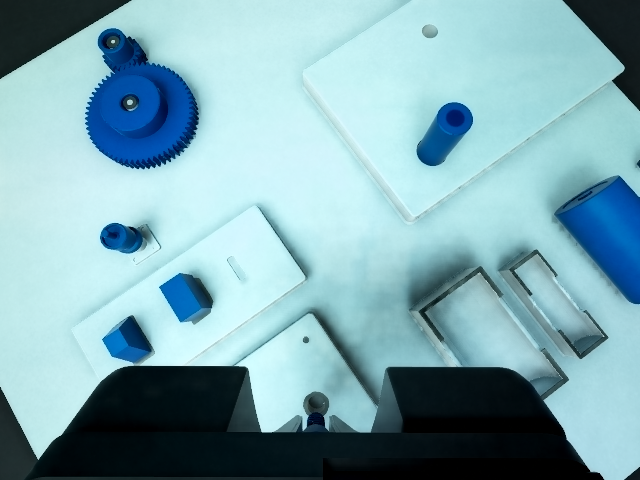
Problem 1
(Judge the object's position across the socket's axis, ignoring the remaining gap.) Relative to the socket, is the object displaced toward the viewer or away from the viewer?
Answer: Away from the viewer
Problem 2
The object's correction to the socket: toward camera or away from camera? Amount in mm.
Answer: Toward camera, 4 mm.
